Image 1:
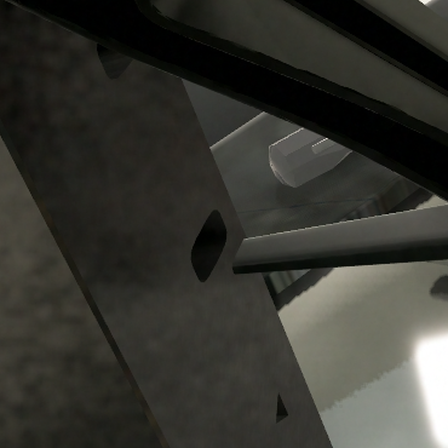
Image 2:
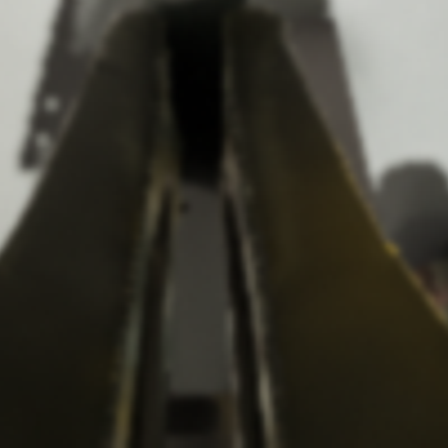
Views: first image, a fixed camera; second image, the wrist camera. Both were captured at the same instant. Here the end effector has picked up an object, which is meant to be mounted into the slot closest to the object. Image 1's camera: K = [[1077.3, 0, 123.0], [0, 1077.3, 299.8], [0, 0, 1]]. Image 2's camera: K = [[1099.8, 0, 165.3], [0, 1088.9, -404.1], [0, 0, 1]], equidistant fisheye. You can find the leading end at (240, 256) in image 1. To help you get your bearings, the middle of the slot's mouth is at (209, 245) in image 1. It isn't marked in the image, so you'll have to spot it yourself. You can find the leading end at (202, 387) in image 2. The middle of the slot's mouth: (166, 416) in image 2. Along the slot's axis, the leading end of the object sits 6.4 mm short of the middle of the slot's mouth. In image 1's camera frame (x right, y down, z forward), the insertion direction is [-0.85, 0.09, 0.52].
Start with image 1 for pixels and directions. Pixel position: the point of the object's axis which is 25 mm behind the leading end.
(416, 234)
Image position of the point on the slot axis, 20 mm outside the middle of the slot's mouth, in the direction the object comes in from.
(339, 228)
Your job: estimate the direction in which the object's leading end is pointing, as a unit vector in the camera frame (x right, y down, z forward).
[-0.86, 0.09, 0.51]
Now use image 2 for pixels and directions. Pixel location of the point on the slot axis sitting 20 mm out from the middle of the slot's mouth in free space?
(163, 314)
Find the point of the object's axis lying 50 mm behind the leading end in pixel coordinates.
(193, 54)
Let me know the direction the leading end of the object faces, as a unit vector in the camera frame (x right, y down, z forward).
[0.03, 0.99, 0.16]
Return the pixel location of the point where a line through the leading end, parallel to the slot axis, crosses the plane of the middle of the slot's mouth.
(201, 417)
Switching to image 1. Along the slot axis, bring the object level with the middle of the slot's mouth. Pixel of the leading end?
(199, 261)
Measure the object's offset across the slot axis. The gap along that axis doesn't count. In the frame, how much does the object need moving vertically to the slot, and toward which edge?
2 mm, toward the top edge
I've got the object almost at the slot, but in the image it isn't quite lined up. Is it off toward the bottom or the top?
bottom
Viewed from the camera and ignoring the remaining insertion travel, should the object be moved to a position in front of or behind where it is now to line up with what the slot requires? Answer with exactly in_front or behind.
behind
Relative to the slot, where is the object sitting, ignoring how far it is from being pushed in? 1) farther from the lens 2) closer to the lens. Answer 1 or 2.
2
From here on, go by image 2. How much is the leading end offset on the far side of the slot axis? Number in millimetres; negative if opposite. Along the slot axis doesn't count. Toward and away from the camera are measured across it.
0
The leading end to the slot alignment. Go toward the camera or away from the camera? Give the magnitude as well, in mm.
0 mm
